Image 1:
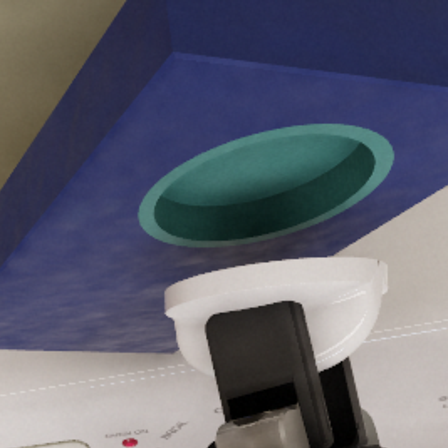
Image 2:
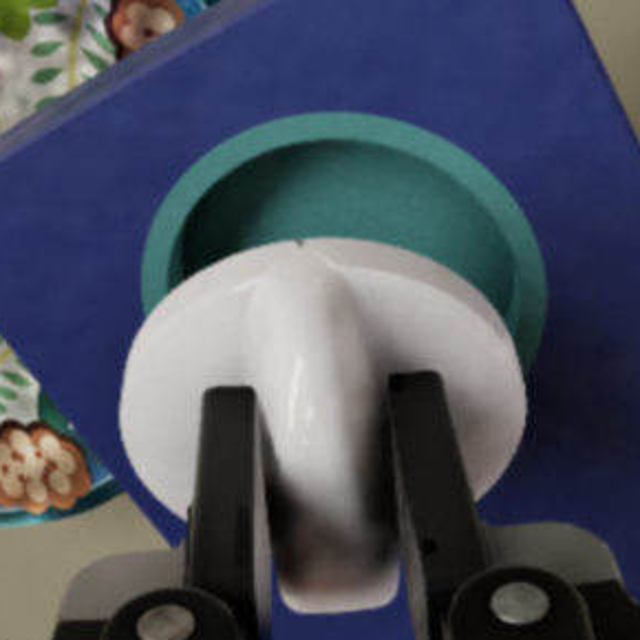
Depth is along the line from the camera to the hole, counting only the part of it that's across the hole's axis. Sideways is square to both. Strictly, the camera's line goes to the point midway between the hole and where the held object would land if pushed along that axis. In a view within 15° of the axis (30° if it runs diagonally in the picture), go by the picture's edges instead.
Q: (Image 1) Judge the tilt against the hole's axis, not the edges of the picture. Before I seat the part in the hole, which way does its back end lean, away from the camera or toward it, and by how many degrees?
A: Away from the camera, by 10 degrees.
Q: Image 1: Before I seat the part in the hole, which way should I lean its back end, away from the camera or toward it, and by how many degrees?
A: Toward the camera, by 10 degrees.
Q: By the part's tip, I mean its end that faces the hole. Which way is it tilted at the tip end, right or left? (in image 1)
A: right
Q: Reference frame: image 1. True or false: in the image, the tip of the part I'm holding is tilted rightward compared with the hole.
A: True
